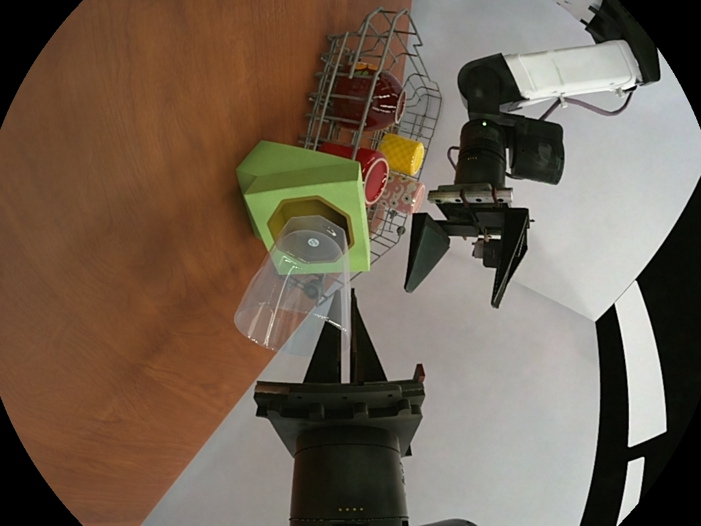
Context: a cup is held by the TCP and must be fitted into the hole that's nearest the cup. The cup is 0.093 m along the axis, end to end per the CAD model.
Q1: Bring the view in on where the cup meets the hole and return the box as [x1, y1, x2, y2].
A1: [200, 170, 410, 380]
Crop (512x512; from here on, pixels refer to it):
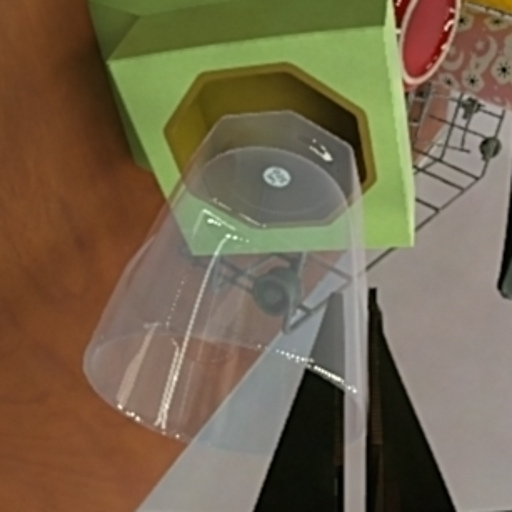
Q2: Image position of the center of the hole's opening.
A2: (269, 155)
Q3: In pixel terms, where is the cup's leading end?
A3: (277, 173)
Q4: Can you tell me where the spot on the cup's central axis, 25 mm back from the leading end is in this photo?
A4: (265, 224)
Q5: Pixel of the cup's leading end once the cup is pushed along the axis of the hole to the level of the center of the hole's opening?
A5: (281, 157)
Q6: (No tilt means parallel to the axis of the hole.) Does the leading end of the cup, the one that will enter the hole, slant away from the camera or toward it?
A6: toward
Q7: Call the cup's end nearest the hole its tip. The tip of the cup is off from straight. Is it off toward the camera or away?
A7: toward
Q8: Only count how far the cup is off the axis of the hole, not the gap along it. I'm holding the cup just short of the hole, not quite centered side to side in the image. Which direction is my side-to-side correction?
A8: Leftward.
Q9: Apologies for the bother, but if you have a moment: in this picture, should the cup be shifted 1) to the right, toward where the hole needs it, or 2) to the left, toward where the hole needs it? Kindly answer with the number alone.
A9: 2
